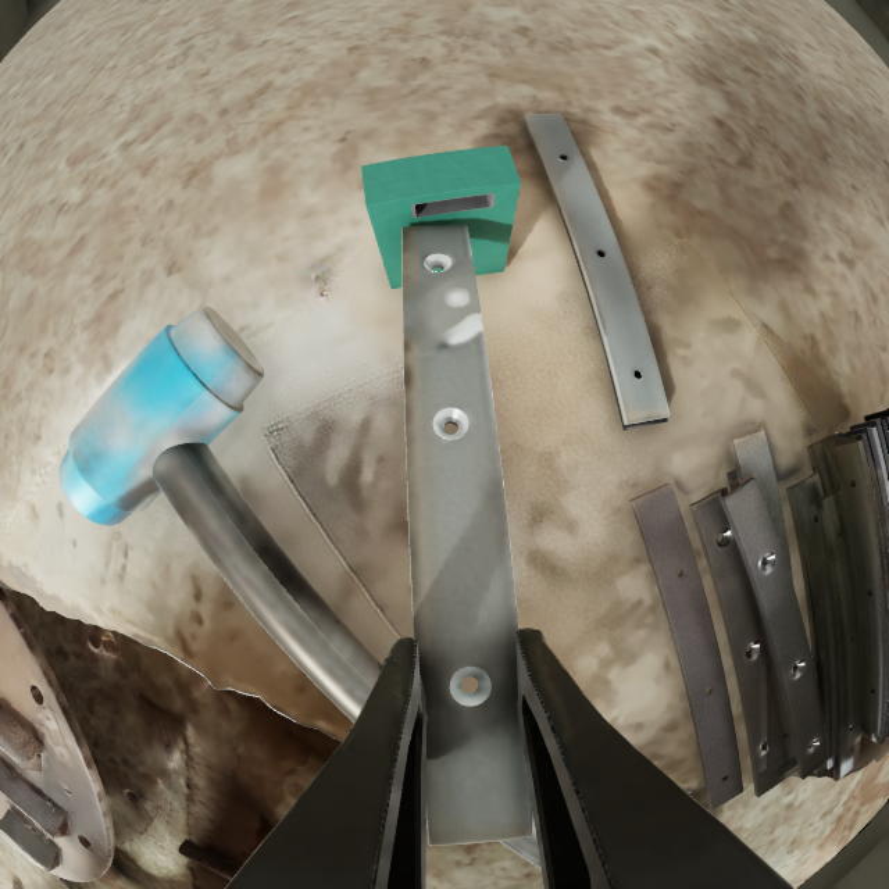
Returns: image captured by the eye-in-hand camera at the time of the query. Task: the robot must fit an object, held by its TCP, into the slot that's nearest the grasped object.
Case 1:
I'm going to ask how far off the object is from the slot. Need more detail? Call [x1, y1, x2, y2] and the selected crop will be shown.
[310, 140, 610, 440]
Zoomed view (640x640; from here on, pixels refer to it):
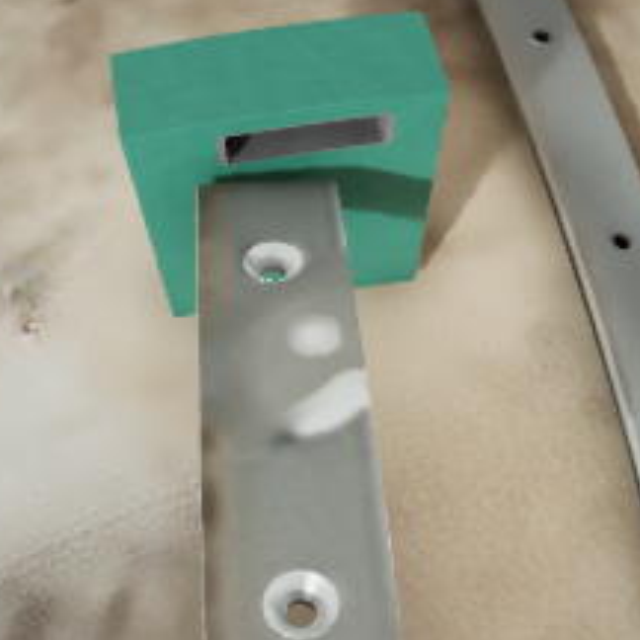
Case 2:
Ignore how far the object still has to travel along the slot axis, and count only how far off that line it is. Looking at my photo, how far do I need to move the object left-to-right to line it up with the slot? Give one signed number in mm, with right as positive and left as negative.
+8.4 mm
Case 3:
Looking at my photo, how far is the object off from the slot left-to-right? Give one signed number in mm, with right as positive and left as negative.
-8.4 mm
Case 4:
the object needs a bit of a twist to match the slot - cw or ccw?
ccw
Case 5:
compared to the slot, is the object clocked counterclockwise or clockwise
clockwise
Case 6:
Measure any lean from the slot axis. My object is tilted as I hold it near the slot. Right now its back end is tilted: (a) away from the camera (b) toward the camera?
b
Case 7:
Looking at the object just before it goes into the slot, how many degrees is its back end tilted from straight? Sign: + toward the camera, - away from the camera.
+17°
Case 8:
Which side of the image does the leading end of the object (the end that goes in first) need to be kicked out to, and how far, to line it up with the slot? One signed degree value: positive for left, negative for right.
4°
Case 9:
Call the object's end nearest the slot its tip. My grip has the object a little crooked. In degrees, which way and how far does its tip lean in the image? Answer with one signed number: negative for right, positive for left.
-4°
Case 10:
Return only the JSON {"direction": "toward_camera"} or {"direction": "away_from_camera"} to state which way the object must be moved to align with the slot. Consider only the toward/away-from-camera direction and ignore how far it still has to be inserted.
{"direction": "toward_camera"}
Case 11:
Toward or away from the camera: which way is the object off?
Away from the camera
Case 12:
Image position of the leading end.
[266, 190]
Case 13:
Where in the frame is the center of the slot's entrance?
[306, 138]
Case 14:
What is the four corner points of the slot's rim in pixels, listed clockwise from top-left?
[223, 137], [387, 115], [385, 142], [227, 164]
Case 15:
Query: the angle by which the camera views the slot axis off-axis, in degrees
53
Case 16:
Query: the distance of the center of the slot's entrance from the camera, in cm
16.8 cm
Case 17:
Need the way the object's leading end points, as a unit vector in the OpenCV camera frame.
[-0.06, -0.91, 0.41]
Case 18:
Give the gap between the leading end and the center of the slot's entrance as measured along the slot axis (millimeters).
4.5
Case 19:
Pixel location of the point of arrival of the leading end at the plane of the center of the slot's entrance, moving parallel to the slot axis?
[262, 169]
